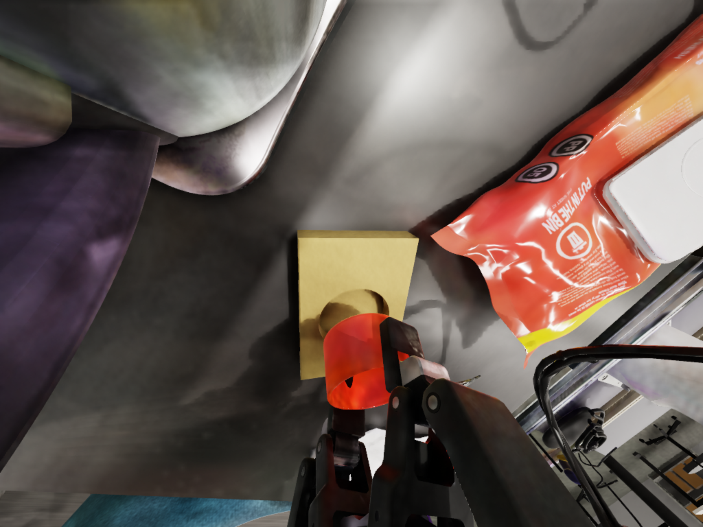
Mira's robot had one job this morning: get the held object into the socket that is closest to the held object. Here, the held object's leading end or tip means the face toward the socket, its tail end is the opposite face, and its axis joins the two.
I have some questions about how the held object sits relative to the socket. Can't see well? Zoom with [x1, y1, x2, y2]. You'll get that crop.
[270, 230, 440, 400]
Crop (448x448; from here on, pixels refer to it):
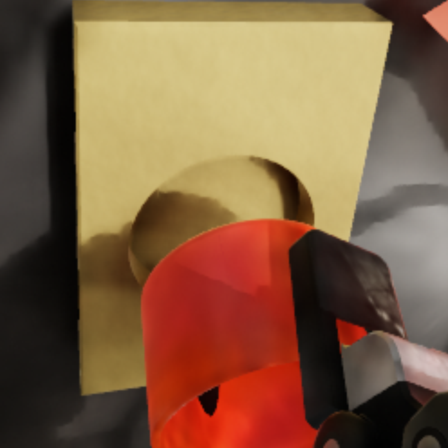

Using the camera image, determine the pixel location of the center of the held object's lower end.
(241, 278)

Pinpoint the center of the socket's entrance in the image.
(224, 238)

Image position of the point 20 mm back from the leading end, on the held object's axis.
(261, 355)

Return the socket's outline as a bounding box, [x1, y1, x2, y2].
[128, 155, 313, 312]

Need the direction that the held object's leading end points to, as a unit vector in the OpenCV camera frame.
[-0.19, -0.62, 0.76]

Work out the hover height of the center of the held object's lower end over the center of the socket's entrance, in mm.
16.2

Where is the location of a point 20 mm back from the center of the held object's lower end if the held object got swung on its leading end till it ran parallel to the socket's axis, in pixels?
(266, 340)

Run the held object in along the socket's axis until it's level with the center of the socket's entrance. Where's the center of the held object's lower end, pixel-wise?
(225, 238)

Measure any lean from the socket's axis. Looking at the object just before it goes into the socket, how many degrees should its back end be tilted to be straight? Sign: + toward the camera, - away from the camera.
+13°

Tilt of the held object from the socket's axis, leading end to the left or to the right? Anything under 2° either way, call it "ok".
right

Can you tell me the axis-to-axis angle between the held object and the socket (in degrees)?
15
